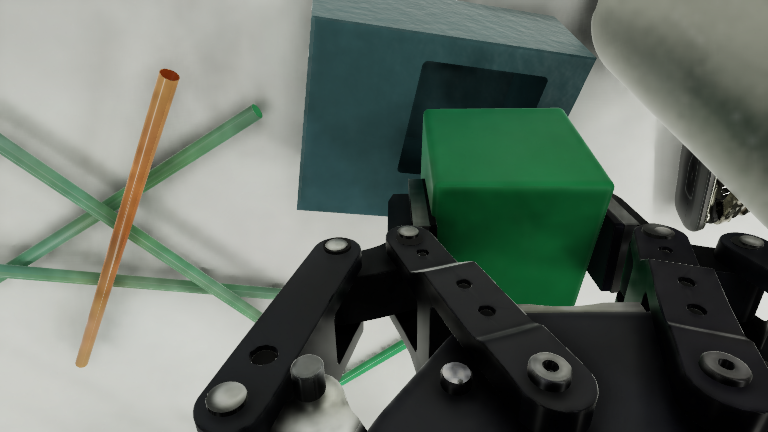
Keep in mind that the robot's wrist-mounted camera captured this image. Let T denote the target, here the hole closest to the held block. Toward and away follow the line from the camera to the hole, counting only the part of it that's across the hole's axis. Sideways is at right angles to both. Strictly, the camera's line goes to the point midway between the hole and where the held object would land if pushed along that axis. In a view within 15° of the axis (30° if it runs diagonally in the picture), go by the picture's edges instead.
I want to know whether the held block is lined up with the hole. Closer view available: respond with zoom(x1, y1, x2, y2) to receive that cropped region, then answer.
zoom(290, 50, 620, 380)
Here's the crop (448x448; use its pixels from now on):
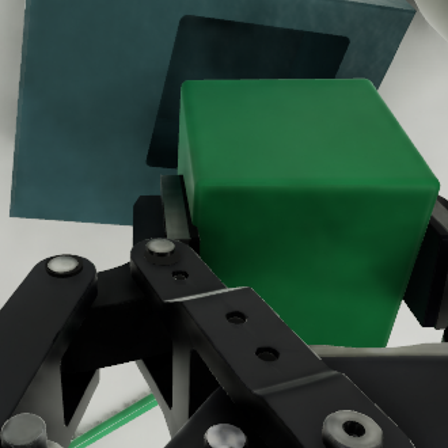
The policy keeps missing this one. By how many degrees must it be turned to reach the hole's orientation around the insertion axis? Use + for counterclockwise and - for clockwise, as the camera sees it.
-11°
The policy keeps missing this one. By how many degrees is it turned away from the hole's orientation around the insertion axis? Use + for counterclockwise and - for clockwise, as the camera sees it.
11°
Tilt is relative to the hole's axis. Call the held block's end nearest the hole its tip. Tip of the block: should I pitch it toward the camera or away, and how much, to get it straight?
Toward, 7°
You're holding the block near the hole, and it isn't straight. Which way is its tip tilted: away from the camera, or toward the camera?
away
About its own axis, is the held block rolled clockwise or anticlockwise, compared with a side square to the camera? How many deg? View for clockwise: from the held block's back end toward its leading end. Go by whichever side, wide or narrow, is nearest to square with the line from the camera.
21 degrees clockwise
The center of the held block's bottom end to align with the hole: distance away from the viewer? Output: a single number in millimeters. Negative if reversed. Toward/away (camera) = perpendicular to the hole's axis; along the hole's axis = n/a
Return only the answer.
-6
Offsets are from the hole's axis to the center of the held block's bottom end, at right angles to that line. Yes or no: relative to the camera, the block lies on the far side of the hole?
Yes
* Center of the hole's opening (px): (242, 105)
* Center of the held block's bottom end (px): (264, 159)
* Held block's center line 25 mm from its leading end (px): (280, 211)
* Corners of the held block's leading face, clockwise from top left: (181, 77), (370, 76), (335, 228), (174, 229)
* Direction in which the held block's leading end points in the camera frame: [0.01, -0.61, 0.79]
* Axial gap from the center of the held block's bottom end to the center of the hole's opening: 21 mm
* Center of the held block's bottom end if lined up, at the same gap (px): (258, 144)
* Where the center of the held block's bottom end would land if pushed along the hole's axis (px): (247, 119)
